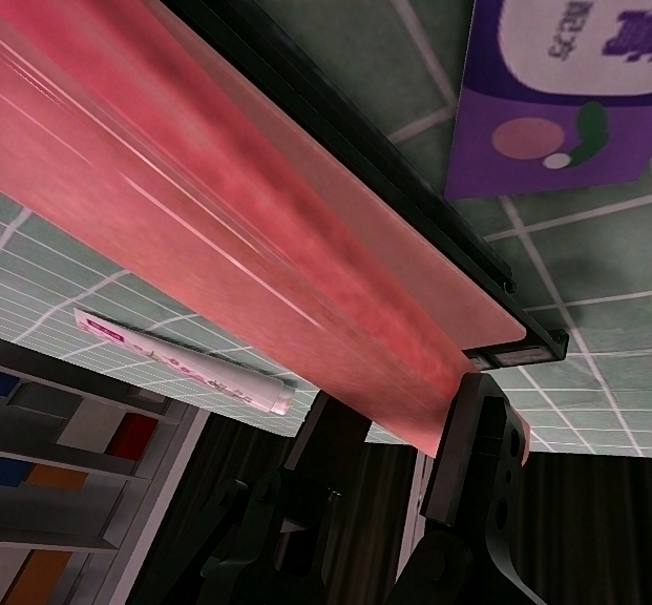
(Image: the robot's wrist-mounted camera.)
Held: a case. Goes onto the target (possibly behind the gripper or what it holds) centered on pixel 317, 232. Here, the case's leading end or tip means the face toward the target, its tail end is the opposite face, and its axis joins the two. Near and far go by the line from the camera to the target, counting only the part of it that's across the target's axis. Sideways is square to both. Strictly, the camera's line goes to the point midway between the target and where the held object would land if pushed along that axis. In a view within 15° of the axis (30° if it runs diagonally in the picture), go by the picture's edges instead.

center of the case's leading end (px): (329, 291)
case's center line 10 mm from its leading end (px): (313, 325)
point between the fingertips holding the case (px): (411, 396)
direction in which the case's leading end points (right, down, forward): [0.29, -0.82, 0.49]
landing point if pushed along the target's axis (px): (353, 222)
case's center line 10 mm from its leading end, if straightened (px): (317, 326)

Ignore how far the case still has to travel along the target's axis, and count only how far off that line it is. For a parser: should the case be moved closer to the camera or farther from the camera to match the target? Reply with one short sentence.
It should be moved farther from the camera.

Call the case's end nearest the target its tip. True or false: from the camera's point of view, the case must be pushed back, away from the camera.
True

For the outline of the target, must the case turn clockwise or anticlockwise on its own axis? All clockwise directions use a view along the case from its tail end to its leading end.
anticlockwise

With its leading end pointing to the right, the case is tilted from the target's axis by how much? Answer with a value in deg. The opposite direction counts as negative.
6

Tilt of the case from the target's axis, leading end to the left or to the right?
right
